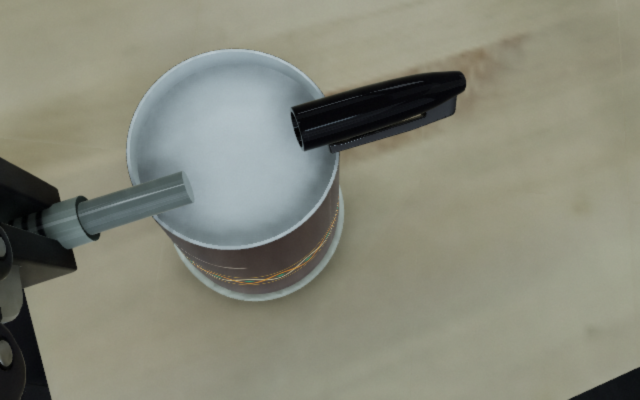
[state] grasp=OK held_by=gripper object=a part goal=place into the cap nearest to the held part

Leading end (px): [188, 186]
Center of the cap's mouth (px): [296, 129]
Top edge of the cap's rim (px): [291, 111]
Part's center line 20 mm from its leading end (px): [114, 210]
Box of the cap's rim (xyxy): [290, 111, 302, 147]
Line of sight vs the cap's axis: 83°
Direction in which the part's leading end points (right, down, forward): [0.95, -0.31, 0.08]
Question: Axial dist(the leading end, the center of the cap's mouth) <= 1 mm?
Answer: No
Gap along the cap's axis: 32 mm
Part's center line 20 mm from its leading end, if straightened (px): [112, 209]
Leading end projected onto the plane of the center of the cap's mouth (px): [304, 151]
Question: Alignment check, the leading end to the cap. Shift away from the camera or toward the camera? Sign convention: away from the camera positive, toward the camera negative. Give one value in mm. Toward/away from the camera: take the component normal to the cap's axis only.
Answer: 3
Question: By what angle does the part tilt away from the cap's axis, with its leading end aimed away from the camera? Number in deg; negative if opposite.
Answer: -3
